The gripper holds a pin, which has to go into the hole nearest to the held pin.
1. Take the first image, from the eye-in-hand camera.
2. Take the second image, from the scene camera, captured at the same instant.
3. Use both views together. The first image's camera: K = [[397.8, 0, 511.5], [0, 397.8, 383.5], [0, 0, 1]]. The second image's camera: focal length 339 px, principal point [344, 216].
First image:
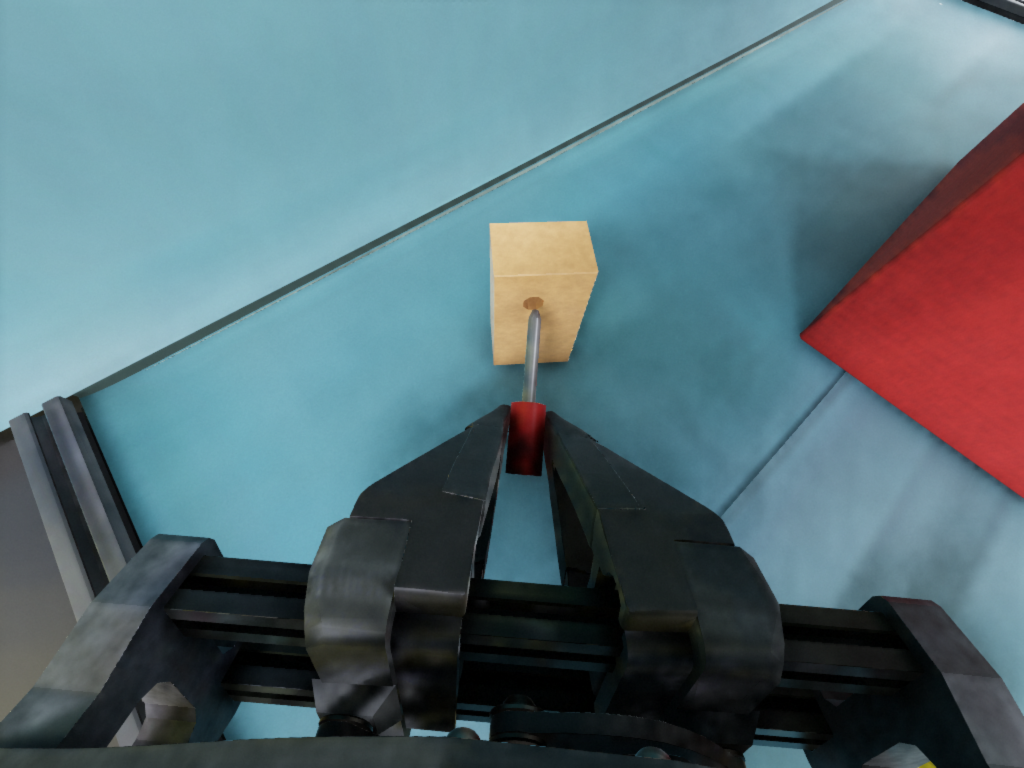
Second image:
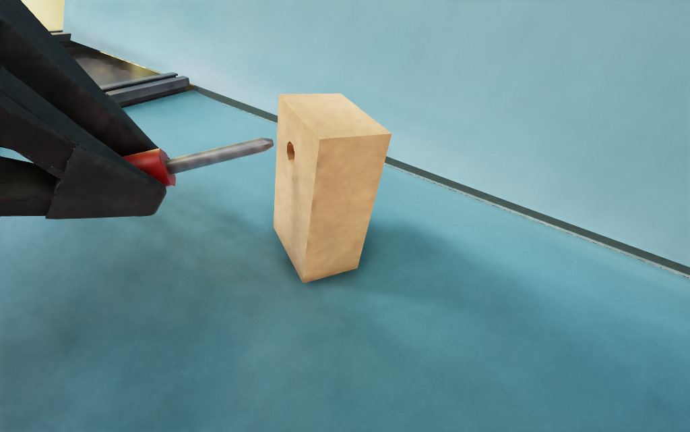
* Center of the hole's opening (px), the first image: [533, 303]
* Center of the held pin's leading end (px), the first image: [535, 310]
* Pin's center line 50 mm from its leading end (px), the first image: [525, 436]
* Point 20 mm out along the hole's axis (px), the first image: [538, 344]
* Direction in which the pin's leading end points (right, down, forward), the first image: [0.08, -0.98, 0.20]
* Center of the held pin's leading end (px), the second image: [273, 142]
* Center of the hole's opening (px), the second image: [290, 152]
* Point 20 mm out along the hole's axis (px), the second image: [238, 157]
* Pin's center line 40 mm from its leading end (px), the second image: [162, 168]
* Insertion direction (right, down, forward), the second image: [0.87, -0.17, 0.46]
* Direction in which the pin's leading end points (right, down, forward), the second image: [0.94, -0.28, 0.18]
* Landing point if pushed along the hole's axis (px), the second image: [291, 140]
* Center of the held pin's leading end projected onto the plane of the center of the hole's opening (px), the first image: [533, 296]
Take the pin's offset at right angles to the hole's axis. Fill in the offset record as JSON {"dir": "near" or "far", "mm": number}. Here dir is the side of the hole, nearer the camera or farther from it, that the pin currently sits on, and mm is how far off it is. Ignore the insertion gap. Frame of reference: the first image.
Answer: {"dir": "near", "mm": 4.8}
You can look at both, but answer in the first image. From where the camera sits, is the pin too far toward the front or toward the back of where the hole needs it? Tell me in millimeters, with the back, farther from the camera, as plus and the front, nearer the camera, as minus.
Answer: -4.8 mm
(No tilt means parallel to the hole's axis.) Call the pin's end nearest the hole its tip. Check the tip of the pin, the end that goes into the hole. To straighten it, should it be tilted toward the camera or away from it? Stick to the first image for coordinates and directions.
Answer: Away from it
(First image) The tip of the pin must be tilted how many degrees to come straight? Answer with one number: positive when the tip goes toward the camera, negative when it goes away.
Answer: -13°
